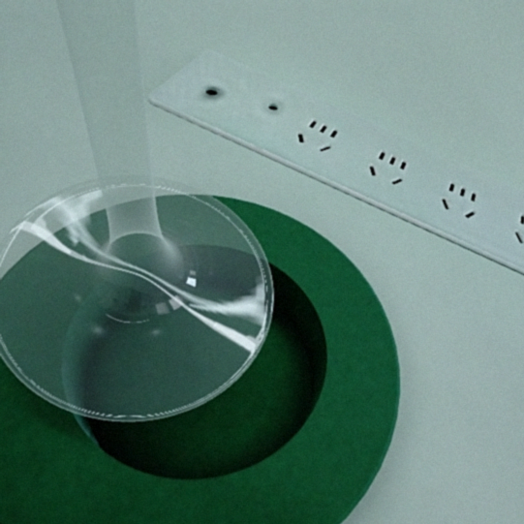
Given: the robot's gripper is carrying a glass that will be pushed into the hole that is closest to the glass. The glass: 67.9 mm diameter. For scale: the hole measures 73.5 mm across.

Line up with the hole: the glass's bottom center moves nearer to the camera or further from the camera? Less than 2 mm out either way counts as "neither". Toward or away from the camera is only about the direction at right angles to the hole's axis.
nearer
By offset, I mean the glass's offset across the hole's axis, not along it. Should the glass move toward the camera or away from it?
toward
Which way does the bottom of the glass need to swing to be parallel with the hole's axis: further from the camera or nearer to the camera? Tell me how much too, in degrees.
10° nearer
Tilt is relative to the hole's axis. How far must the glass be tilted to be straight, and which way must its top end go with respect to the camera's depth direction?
10 degrees, top end away from the camera
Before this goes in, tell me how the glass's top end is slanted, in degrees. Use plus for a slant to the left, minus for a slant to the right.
-3°
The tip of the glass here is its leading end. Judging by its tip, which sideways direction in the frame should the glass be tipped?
Right
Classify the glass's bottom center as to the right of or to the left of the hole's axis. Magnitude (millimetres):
13.4 mm left
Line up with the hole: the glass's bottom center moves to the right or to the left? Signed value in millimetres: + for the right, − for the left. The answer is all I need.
13.4
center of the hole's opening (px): (204, 343)
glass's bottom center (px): (145, 288)
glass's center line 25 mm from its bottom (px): (137, 239)
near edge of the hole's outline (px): (226, 474)
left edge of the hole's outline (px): (61, 365)
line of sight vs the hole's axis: 26°
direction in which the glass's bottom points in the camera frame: [-0.30, 0.36, 0.88]
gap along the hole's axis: 15.0 mm
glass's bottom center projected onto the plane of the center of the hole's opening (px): (152, 316)
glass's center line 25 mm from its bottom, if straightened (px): (129, 223)
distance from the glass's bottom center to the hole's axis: 17.4 mm
